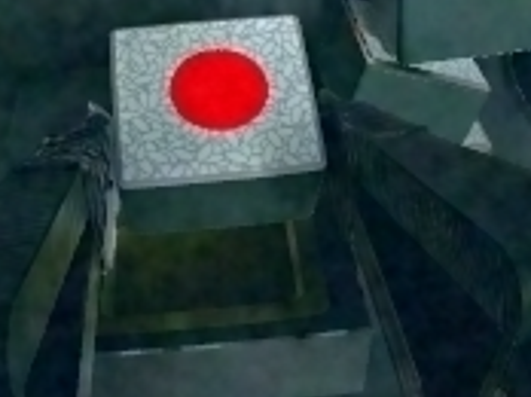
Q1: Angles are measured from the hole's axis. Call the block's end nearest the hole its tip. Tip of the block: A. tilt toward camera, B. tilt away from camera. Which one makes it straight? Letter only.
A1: A

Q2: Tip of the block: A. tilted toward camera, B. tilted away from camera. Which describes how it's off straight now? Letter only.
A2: B

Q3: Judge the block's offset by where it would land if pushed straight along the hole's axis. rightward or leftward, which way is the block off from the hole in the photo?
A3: rightward

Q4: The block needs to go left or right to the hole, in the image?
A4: Left

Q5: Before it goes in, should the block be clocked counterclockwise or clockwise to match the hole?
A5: clockwise

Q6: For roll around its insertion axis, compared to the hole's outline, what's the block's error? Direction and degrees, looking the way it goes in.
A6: Counterclockwise 2°

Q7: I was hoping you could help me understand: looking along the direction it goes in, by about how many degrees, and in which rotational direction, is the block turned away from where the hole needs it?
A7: 2° counterclockwise

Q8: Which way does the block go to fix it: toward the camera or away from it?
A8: Toward the camera, 11 mm.

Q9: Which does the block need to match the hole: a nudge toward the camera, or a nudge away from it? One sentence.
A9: It needs a nudge toward the camera.

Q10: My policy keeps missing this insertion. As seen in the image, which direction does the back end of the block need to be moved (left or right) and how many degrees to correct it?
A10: Left, 4 degrees

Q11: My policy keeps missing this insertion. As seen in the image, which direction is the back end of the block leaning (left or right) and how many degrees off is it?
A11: Right, 4 degrees

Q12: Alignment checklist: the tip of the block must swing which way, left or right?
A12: right
